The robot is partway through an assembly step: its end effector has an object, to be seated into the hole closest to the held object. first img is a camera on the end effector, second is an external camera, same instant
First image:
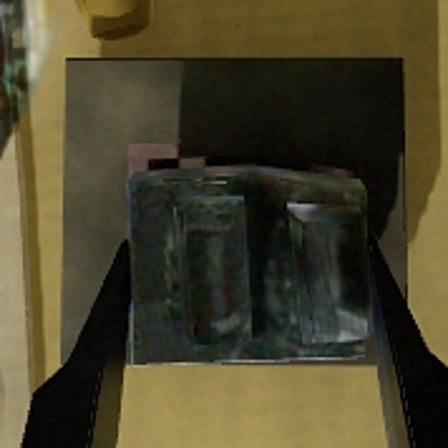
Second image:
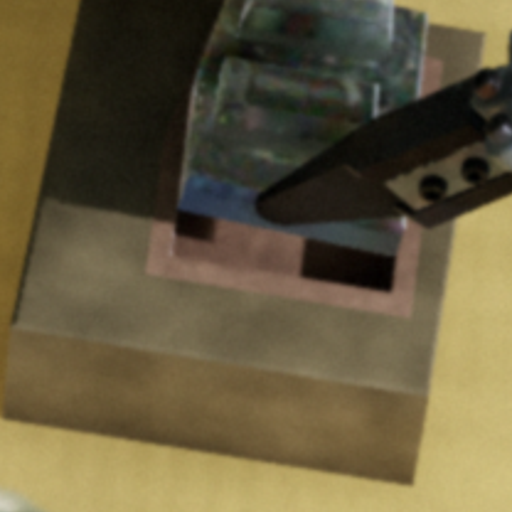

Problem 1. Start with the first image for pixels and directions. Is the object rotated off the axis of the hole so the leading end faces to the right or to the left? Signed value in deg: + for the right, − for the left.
0
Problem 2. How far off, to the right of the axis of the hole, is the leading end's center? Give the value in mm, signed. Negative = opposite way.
-0.2
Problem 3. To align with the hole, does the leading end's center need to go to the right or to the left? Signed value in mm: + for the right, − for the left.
+0.2
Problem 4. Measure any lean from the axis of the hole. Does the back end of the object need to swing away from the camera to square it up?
No
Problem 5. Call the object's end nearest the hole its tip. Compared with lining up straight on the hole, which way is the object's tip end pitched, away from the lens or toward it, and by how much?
Toward the lens, 6°
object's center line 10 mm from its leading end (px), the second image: [309, 95]
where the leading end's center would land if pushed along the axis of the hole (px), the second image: [294, 164]
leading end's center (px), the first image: [248, 252]
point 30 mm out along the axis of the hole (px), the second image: [310, 67]
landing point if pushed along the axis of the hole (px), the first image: [249, 237]
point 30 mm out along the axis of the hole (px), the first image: [248, 280]
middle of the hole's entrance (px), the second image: [296, 163]
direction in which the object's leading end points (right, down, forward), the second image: [-0.26, 0.57, 0.78]
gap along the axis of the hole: 12.0 mm
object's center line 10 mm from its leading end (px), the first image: [248, 270]
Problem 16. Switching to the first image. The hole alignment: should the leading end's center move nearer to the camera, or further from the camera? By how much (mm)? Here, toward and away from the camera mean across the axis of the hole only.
0.3 mm further
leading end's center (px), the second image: [300, 126]
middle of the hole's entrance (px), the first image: [250, 239]
